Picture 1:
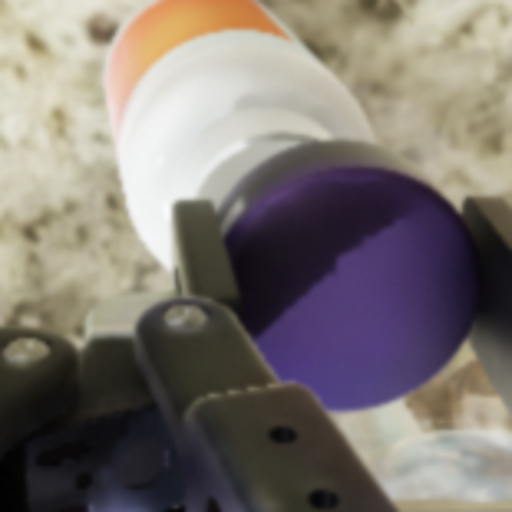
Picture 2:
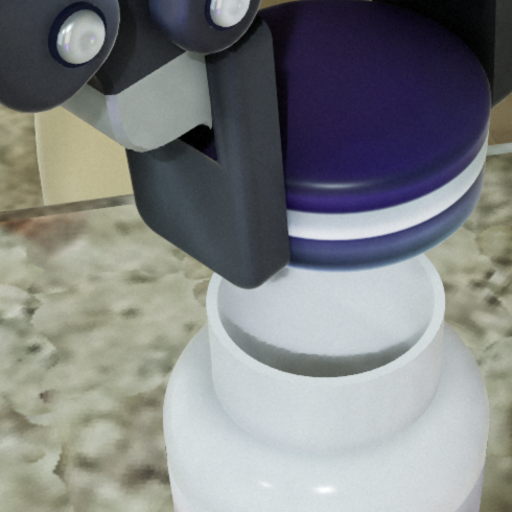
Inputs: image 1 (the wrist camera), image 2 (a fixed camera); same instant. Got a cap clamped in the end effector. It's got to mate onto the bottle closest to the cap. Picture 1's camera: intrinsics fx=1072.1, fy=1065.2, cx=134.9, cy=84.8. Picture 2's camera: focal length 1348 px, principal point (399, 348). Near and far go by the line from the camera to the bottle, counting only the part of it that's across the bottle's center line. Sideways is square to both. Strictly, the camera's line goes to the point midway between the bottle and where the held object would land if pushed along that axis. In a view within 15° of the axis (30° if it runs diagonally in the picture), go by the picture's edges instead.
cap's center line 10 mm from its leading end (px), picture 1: (343, 284)
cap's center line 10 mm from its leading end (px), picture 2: (334, 111)

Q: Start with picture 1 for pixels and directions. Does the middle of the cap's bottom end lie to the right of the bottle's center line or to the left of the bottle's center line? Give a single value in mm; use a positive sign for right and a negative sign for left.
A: +5

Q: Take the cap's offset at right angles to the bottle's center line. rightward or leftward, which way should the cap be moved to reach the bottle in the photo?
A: leftward
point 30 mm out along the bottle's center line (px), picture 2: (324, 127)

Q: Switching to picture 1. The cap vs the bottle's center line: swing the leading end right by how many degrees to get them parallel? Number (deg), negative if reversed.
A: -1

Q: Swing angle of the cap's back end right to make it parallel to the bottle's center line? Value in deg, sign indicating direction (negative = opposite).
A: +1
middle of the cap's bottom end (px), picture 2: (335, 171)
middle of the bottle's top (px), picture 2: (326, 296)
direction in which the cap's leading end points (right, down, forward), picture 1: [-0.06, -0.28, 0.96]
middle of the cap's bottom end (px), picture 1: (328, 255)
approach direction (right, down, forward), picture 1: [-0.07, -0.27, 0.96]
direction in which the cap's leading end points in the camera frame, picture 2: [-0.02, 0.67, 0.74]
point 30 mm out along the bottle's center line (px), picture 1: (316, 301)
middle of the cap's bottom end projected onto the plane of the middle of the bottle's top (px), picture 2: (336, 273)
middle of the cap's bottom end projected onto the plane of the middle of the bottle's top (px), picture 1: (301, 210)
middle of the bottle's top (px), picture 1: (276, 223)

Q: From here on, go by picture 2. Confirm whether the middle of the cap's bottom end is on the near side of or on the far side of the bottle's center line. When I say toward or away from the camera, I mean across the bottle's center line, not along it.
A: far side

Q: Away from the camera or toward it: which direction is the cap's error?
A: Away from the camera.
